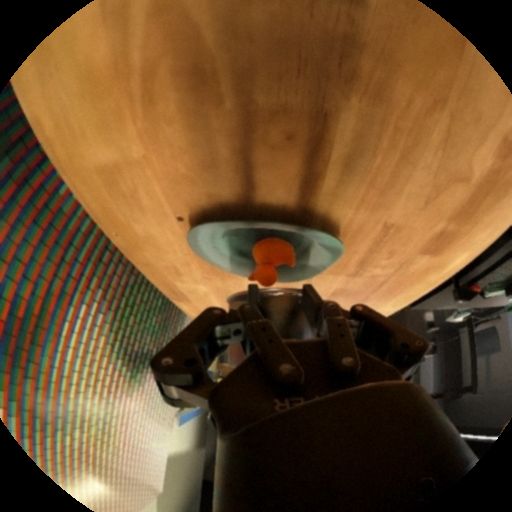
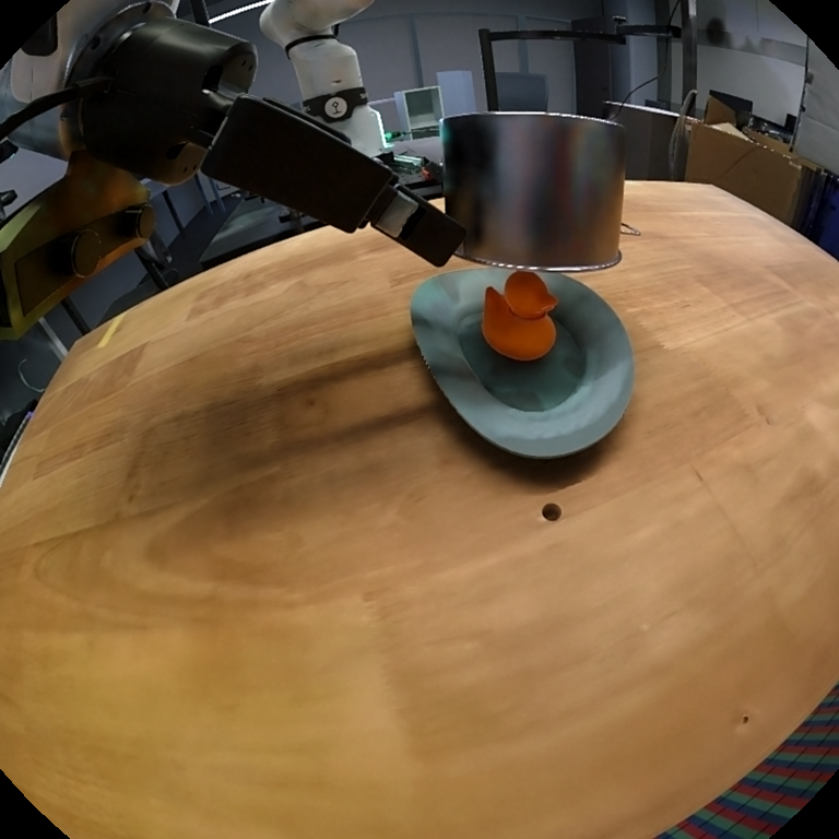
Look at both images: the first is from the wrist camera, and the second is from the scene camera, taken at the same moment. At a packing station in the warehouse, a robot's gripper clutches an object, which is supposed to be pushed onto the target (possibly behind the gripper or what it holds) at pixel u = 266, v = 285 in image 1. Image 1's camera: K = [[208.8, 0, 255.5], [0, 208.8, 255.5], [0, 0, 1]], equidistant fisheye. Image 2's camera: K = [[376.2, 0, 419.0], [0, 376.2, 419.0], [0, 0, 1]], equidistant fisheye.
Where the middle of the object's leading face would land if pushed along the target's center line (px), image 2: (532, 265)
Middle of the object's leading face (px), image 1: (271, 300)
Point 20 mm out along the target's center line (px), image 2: (524, 240)

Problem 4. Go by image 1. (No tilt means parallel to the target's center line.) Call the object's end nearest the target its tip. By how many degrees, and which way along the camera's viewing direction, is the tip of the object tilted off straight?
5° toward the camera

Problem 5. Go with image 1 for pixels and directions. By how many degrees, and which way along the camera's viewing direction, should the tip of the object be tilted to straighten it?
5° away from the camera
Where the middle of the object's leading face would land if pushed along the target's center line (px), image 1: (272, 288)

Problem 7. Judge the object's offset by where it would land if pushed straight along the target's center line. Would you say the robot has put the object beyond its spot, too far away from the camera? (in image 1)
Yes

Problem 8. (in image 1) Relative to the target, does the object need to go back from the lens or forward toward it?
Forward toward the lens, 8.9 mm.

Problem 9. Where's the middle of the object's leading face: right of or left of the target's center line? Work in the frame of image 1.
Right

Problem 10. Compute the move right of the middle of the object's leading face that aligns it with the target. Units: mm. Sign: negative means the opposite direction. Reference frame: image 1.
-7.6
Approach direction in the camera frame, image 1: [0.11, -0.85, 0.51]
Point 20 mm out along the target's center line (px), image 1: (264, 303)
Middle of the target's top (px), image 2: (524, 274)
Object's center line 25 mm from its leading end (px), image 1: (272, 323)

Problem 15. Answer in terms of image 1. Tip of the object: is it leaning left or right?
Left.

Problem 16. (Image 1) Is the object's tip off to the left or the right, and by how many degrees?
The left, 7°
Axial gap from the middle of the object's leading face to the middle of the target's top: 13.2 mm
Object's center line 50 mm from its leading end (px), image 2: (532, 152)
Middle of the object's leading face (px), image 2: (532, 244)
